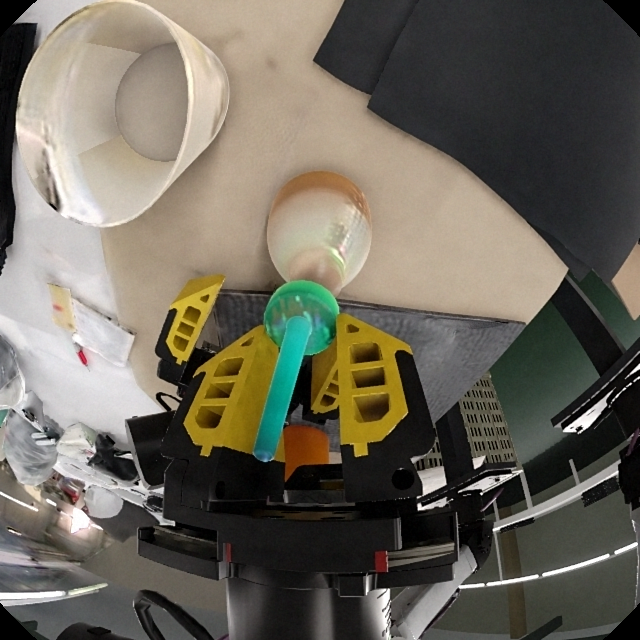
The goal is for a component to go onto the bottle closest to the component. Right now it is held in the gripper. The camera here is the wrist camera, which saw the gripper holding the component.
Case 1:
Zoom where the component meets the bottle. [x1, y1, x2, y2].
[190, 180, 520, 510]
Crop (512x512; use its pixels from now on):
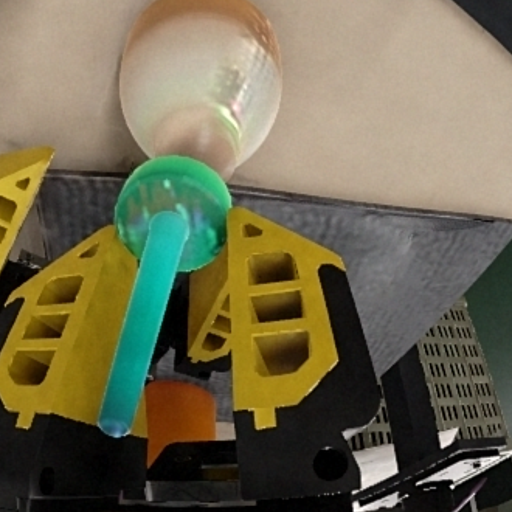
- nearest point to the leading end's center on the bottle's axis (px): [194, 189]
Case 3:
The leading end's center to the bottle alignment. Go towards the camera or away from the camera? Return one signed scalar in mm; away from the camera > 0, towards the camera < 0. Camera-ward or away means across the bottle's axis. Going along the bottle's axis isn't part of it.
-7
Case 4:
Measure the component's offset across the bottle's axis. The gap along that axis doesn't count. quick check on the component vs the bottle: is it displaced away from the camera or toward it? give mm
away from the camera, 7 mm
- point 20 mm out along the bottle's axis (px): [193, 206]
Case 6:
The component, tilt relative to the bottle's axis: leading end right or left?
right
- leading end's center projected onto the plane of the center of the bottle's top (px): [179, 178]
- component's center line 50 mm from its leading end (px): [138, 326]
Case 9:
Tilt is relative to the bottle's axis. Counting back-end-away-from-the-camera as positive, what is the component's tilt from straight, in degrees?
-12 degrees
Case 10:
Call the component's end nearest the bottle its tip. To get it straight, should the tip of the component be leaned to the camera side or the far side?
Lean it 12° to the camera side.
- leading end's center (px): [176, 205]
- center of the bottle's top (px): [195, 162]
